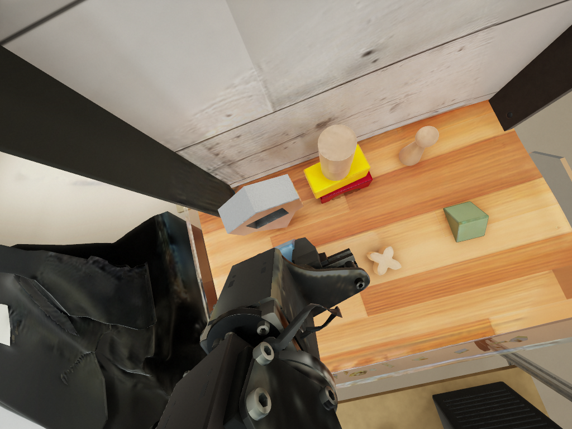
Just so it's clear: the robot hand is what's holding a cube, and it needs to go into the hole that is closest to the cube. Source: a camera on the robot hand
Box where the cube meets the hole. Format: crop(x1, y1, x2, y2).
crop(190, 150, 320, 280)
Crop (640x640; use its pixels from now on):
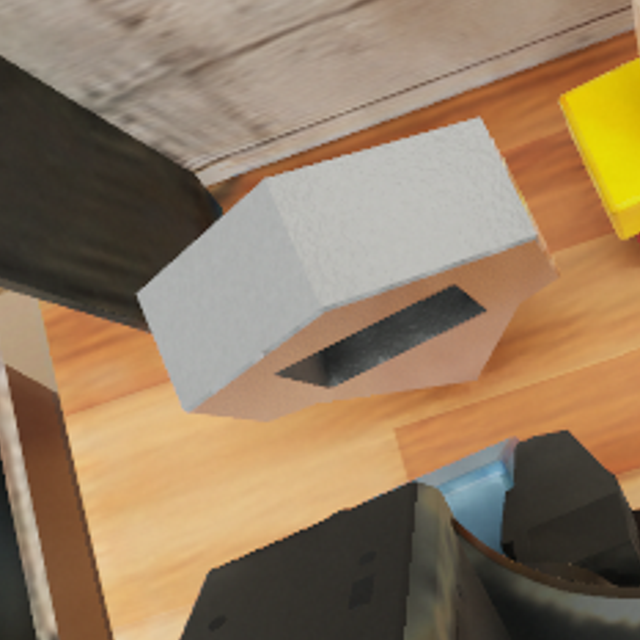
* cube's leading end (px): (424, 481)
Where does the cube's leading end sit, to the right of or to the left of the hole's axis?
left
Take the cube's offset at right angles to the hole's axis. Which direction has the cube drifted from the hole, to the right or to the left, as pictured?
It has drifted to the left.
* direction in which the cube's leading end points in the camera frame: [-0.41, -0.91, 0.01]
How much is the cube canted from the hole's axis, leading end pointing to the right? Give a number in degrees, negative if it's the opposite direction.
-0.3
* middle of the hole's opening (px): (387, 340)
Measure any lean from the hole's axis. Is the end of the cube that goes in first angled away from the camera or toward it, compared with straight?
toward
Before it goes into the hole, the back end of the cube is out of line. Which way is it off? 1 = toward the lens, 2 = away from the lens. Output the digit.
2
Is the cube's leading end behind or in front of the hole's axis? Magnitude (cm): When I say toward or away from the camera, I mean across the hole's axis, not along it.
Unclear from this view: somewhere between 1.8 cm in front and 0.7 cm in front. I'd look again from closer, or from another side.
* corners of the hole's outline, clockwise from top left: (271, 374), (455, 283), (488, 310), (330, 388)
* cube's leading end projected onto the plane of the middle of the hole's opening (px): (359, 333)
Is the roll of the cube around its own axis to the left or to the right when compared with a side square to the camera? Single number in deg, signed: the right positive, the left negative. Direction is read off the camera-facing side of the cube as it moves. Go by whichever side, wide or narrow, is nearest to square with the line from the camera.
-12.6
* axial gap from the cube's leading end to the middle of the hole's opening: 2.7 cm
